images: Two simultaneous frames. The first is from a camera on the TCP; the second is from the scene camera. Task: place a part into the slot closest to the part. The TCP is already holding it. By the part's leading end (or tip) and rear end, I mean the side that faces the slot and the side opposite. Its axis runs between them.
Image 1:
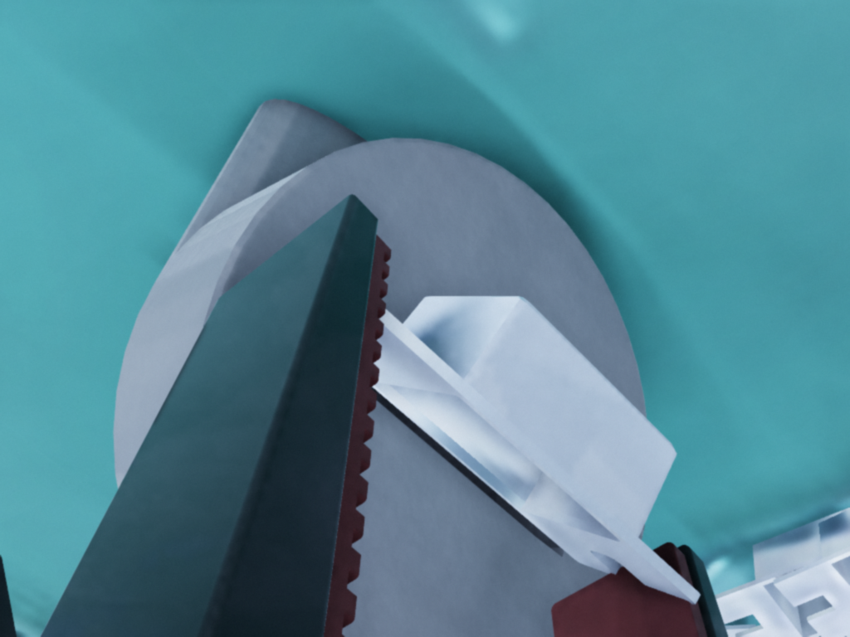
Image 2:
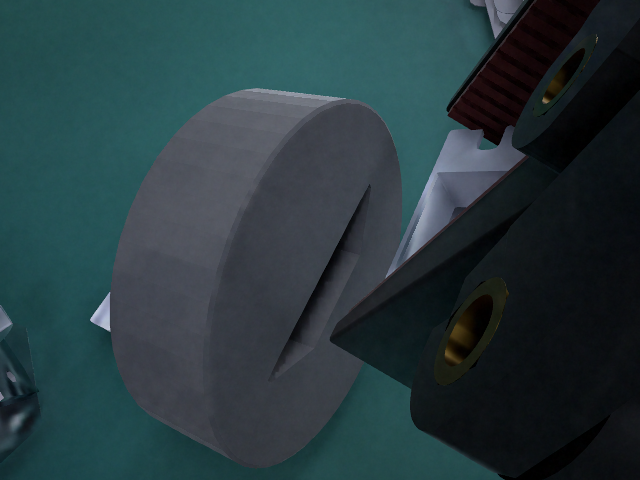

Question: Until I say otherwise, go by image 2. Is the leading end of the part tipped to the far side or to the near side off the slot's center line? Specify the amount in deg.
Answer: 11° to the far side
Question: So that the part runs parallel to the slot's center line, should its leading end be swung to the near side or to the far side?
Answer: near side
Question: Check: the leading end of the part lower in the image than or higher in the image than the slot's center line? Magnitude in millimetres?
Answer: 18.7 mm higher
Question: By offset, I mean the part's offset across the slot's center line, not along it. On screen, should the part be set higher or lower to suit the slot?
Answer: lower
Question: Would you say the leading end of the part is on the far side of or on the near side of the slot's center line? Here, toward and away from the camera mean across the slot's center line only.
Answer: near side
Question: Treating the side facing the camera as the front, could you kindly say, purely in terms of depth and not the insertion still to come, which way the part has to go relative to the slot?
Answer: Toward the back
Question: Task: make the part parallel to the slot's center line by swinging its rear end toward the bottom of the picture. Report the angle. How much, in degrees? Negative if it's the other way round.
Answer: 6
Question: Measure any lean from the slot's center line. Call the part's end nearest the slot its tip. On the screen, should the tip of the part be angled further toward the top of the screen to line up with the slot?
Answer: Yes
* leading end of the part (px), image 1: (467, 408)
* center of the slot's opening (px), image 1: (465, 422)
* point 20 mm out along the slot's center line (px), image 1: (551, 409)
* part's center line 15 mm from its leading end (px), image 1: (533, 414)
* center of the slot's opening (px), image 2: (330, 286)
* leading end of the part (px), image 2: (419, 237)
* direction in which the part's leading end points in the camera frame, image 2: [-0.79, -0.09, 0.61]
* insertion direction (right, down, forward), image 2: [-0.86, -0.23, 0.46]
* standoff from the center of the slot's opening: 21.5 mm
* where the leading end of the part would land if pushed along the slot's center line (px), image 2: (344, 219)
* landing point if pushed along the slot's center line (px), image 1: (376, 423)
